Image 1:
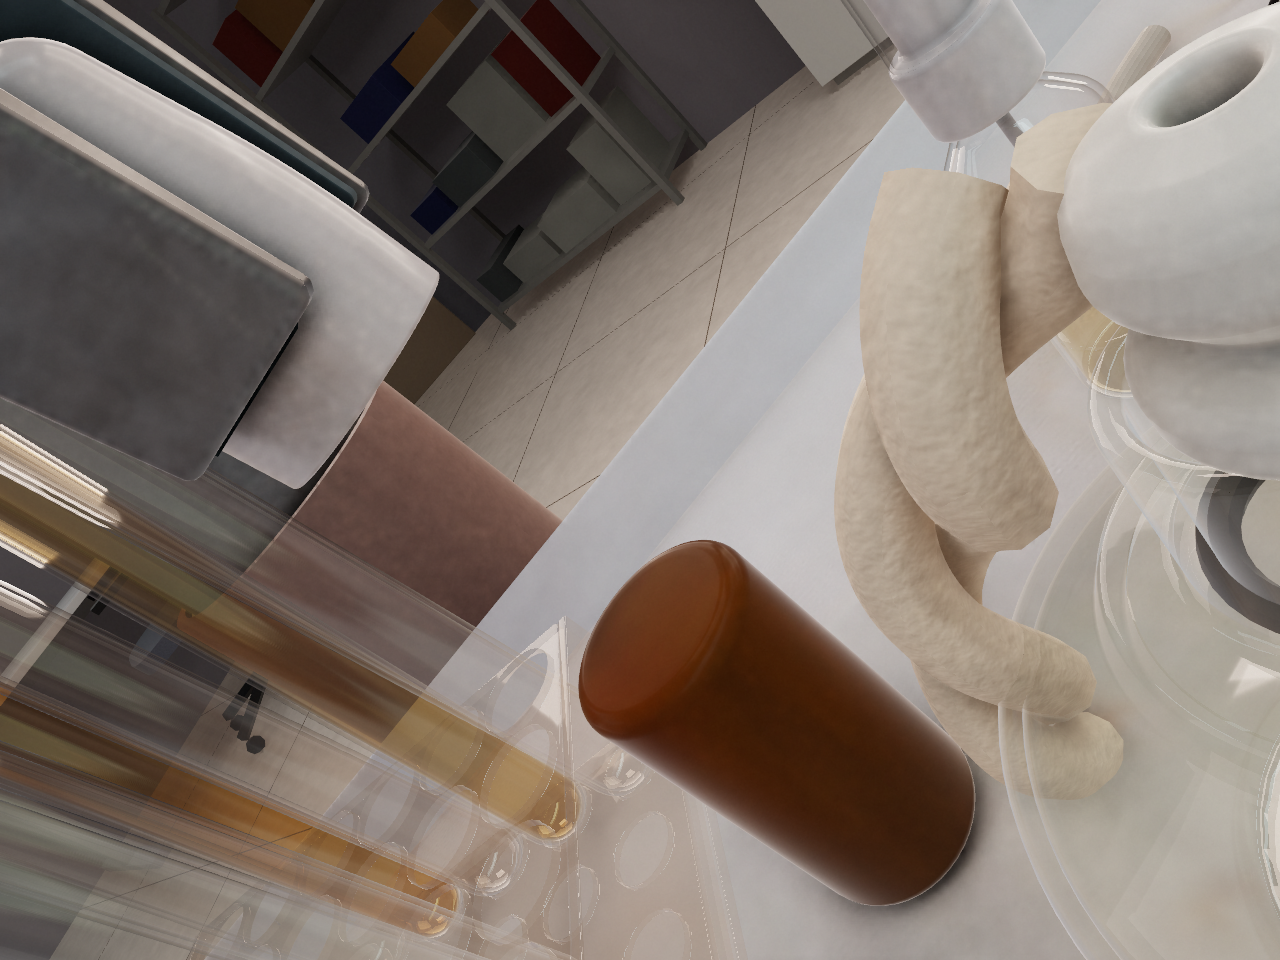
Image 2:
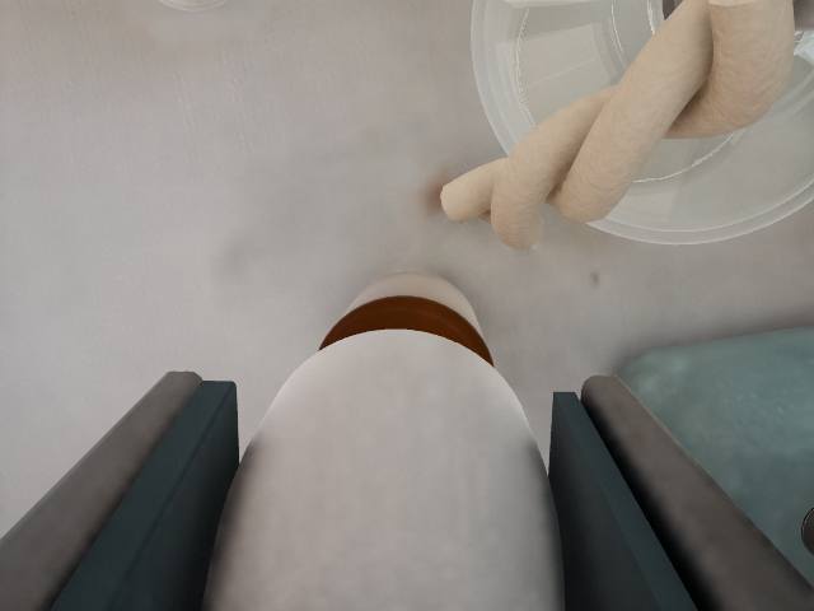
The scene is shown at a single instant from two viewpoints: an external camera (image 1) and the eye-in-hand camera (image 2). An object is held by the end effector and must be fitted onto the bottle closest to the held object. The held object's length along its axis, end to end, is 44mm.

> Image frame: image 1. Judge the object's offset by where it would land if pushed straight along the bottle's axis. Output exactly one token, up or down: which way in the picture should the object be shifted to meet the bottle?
down

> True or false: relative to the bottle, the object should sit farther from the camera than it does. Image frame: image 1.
True

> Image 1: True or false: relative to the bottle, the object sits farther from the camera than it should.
False

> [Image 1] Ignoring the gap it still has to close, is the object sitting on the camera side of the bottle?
Yes

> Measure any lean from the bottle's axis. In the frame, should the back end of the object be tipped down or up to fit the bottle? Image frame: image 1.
up

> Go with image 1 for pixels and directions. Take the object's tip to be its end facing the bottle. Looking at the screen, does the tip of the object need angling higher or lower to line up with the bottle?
Lower

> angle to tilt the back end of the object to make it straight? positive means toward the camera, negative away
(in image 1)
+2.8°

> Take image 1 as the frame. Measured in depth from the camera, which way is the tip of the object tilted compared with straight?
Toward the camera

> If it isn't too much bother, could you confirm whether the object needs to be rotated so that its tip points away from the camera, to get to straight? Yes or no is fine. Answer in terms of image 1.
Yes
